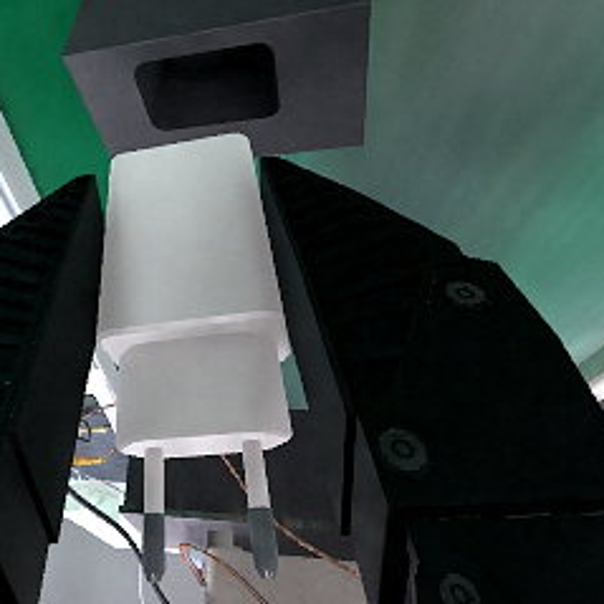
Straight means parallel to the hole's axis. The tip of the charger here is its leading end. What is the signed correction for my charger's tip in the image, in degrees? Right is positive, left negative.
5°
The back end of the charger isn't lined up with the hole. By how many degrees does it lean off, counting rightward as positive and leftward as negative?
+5°
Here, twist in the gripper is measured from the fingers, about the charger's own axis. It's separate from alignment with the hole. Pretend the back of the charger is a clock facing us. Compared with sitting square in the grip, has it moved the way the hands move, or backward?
It has moved backward, 7°.
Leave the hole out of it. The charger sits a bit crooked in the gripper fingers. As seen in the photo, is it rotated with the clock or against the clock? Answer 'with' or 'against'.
against
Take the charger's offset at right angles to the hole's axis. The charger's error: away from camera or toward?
Away from the camera.
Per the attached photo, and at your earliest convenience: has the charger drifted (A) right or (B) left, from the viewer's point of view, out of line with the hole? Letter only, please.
B
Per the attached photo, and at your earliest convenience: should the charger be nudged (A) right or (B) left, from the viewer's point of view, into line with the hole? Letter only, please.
A
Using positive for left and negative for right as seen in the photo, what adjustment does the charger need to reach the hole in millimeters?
-6.3 mm
